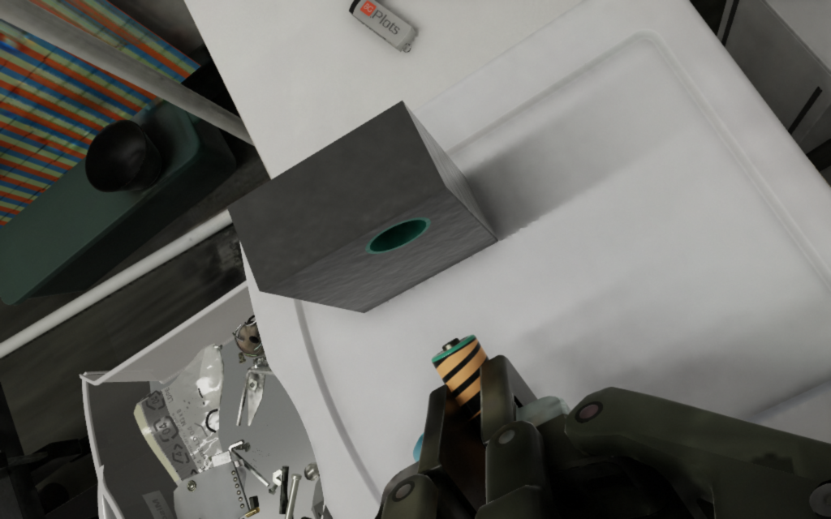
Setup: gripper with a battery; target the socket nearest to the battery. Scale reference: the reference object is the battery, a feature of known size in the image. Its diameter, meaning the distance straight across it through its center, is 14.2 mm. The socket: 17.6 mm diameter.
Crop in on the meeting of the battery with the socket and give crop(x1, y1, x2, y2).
crop(280, 220, 510, 450)
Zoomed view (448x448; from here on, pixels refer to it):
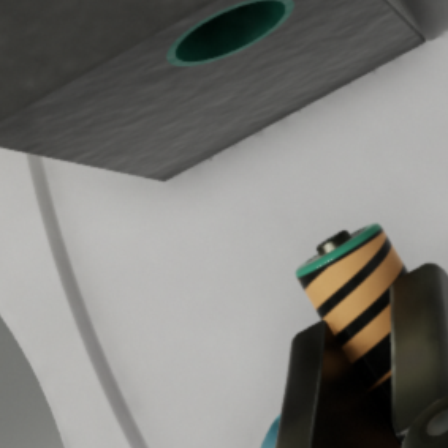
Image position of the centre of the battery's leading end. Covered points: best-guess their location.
(330, 238)
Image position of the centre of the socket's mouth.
(230, 31)
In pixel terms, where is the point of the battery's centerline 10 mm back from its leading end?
(366, 298)
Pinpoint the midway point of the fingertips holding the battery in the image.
(403, 351)
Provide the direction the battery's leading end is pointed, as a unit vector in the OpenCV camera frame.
[-0.51, -0.86, 0.08]
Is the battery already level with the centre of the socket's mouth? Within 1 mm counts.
No
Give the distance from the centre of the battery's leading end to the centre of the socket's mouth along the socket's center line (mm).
33.0 mm
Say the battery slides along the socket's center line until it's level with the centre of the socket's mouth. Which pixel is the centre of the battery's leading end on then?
(237, 39)
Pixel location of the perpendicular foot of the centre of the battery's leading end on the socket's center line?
(326, 234)
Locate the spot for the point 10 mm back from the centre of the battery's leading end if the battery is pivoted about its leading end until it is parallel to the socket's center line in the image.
(360, 302)
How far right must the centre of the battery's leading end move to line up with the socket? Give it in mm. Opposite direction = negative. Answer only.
-0.4
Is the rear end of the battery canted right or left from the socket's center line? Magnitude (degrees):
Right, 6°
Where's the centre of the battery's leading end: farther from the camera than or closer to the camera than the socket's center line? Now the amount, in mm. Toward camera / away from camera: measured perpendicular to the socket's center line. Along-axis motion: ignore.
Farther, 4.7 mm
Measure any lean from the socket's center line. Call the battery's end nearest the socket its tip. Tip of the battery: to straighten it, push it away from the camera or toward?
Away
